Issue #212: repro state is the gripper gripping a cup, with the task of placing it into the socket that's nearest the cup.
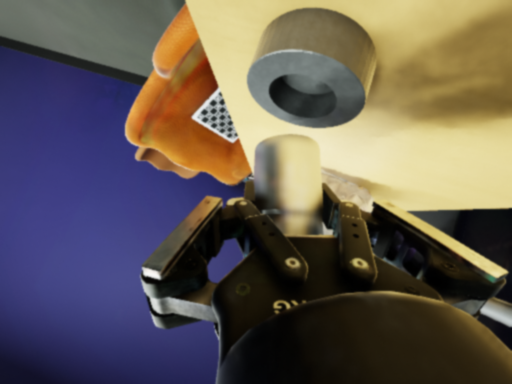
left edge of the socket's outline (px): x=268, y=90
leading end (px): x=286, y=145
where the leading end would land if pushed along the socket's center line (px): x=299, y=104
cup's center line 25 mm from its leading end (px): x=286, y=174
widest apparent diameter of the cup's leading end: 59 px
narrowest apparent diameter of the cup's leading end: 23 px
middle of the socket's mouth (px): x=301, y=99
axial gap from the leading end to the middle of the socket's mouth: 3.8 cm
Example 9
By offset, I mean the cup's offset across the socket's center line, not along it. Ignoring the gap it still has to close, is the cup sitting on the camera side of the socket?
No
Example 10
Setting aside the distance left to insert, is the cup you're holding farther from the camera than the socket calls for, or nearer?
Farther
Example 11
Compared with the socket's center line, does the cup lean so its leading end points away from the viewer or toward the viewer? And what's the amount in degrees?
3° away
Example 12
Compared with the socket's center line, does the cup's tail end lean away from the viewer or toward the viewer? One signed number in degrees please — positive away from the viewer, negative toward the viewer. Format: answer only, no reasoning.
-3
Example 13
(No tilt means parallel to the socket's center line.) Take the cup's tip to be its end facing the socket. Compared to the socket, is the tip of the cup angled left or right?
Left.
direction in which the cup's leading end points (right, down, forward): [0.01, -0.99, 0.16]
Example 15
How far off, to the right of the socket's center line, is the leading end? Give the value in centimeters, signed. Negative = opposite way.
0.0
